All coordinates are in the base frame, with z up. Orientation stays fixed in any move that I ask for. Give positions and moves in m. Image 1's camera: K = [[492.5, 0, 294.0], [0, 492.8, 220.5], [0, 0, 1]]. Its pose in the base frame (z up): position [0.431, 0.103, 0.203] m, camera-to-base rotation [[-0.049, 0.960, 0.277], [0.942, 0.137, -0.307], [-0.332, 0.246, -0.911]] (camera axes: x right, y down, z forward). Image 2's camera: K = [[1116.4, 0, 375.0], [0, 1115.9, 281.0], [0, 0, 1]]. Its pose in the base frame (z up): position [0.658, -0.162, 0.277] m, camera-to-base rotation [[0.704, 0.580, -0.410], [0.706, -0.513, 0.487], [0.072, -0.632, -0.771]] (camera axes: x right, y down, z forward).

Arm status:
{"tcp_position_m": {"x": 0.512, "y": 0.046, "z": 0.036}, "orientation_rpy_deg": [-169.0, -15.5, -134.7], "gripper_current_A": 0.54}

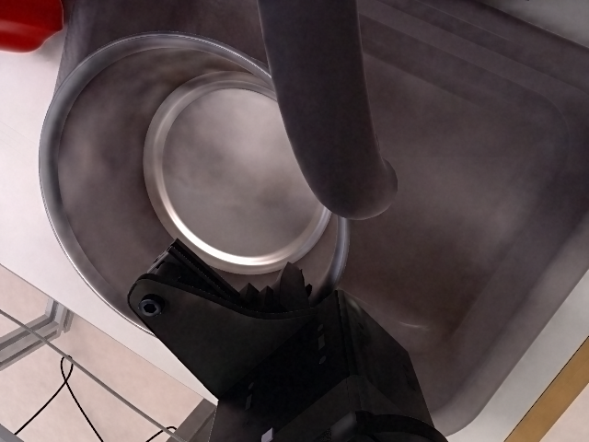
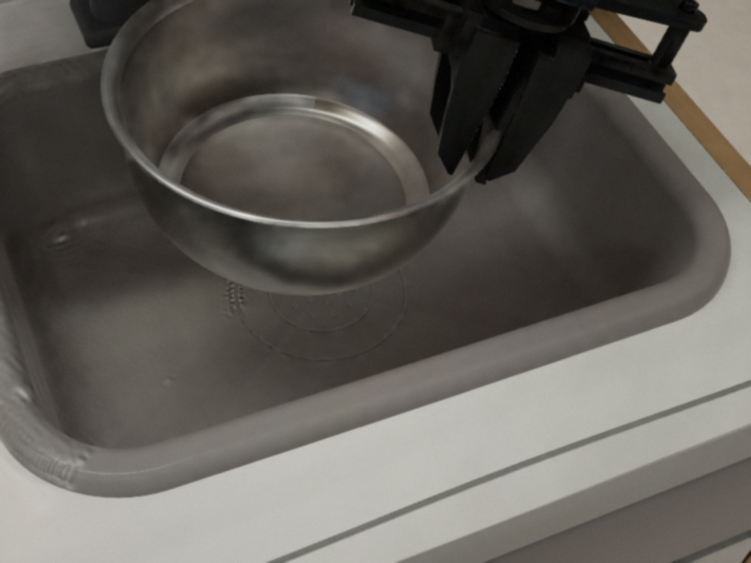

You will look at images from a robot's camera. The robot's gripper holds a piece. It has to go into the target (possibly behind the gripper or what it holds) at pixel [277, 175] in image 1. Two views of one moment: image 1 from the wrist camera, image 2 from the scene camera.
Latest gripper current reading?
0.54 A

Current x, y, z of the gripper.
{"x": 0.512, "y": 0.046, "z": 0.036}

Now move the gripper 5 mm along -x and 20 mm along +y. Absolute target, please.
{"x": 0.507, "y": 0.066, "z": 0.036}

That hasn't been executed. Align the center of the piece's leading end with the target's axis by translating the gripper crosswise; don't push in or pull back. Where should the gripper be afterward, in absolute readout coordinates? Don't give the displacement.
{"x": 0.510, "y": 0.063, "z": 0.036}
